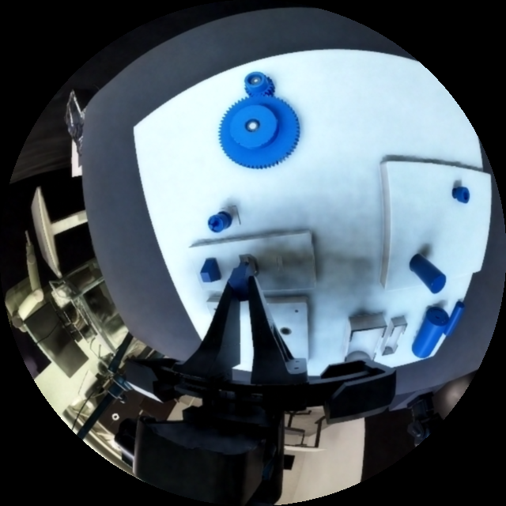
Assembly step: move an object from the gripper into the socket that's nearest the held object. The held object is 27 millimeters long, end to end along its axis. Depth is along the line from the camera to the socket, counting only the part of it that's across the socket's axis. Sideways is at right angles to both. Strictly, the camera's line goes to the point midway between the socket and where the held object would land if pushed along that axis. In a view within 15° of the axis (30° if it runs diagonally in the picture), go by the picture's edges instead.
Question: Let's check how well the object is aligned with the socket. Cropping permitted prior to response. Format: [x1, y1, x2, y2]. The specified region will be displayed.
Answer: [190, 220, 290, 320]
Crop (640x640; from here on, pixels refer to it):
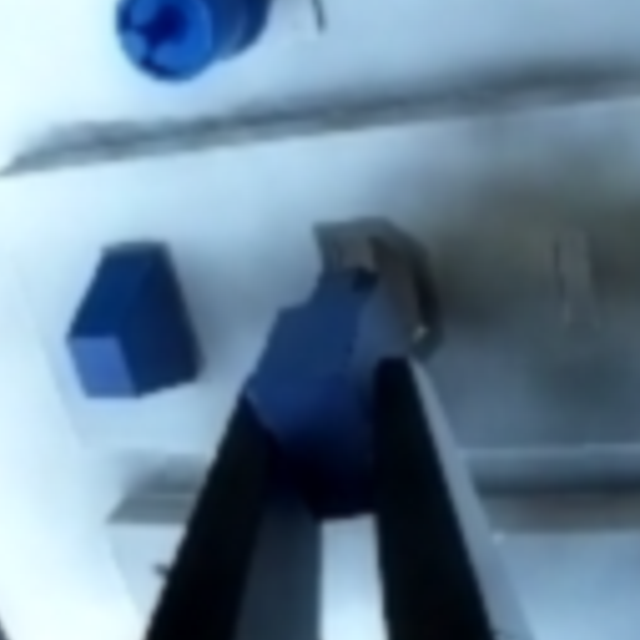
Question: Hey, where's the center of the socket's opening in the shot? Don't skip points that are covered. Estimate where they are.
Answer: x=382, y=297
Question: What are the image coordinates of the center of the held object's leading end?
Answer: x=368, y=319
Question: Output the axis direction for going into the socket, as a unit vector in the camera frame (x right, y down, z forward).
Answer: [0.28, -0.38, 0.88]
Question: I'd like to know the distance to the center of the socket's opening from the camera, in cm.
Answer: 15.3 cm
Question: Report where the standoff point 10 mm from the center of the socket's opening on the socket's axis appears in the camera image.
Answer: x=359, y=332
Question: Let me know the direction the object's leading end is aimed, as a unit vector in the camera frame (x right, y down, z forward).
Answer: [0.14, -0.48, 0.86]
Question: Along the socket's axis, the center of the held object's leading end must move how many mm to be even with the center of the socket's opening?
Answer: 6.7 mm
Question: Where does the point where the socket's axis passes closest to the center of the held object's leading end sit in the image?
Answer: x=367, y=320
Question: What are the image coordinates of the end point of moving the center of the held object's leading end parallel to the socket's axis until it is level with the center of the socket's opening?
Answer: x=383, y=296
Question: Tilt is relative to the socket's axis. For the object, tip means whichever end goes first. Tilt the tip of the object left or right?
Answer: Right
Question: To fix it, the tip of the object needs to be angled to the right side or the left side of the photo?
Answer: It needs to be angled to the right side.
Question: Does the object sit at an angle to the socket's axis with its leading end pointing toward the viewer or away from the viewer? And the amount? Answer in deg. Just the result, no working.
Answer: toward, 1 degree
